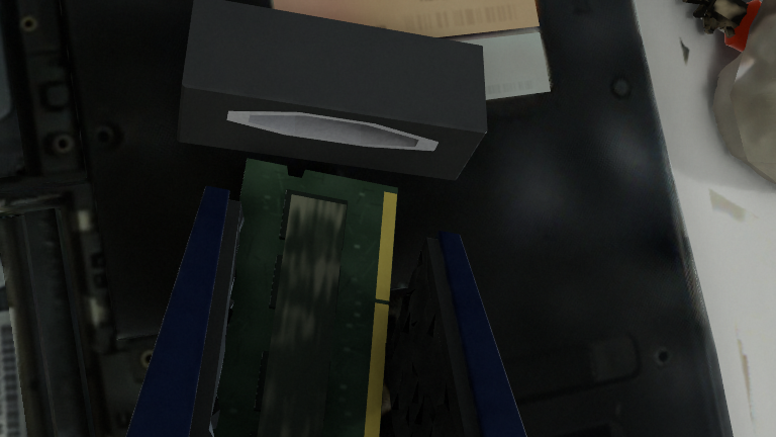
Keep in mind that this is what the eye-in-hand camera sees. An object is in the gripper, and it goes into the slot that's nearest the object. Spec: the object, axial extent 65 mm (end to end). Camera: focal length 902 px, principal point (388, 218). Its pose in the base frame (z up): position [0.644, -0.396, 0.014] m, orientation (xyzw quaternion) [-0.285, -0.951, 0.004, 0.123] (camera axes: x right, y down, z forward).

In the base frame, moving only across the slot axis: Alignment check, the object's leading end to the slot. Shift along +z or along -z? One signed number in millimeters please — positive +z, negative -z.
+2
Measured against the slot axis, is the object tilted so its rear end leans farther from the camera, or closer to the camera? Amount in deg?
Closer, 1°
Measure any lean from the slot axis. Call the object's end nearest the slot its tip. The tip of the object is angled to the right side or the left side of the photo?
It is angled to the right side.
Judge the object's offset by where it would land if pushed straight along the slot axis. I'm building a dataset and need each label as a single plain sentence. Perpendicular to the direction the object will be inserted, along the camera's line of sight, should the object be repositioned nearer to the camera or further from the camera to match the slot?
It should be repositioned nearer to the camera.
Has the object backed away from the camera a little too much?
Yes
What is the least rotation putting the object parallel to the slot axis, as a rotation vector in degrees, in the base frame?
[-1, -1, 4]
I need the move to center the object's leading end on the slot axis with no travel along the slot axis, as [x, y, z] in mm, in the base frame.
[-1.7, 0.4, 2.0]
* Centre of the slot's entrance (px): (335, 130)
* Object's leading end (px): (323, 174)
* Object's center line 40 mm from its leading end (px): (298, 376)
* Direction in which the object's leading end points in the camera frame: [0.07, -0.86, 0.50]
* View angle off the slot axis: 56°
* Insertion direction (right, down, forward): [0.01, -0.88, 0.48]
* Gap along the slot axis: 9 mm
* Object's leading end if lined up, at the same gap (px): (333, 170)
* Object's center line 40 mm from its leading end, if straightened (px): (313, 379)
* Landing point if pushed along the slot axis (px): (325, 134)
